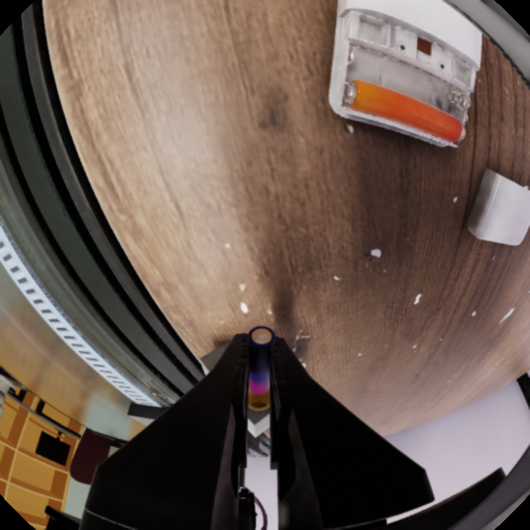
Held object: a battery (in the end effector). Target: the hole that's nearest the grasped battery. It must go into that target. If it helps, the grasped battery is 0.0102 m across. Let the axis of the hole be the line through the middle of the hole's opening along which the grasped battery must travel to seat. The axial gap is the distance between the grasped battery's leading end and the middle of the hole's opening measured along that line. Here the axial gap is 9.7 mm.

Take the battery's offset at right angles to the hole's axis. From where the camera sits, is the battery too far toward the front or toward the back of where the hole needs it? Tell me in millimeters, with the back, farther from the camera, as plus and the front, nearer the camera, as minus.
+2 mm
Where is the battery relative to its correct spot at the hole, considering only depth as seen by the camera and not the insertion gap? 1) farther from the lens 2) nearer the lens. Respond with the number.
1
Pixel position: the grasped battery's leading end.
(259, 386)
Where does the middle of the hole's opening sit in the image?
(258, 396)
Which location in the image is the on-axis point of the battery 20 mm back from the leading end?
(260, 367)
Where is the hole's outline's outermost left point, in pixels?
(246, 396)
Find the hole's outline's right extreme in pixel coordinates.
(271, 396)
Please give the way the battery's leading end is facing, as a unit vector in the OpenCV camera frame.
[-0.04, 0.81, 0.59]
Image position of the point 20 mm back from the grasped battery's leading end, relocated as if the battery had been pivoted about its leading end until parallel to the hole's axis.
(259, 367)
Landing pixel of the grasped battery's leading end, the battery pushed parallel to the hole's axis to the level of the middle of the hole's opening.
(259, 393)
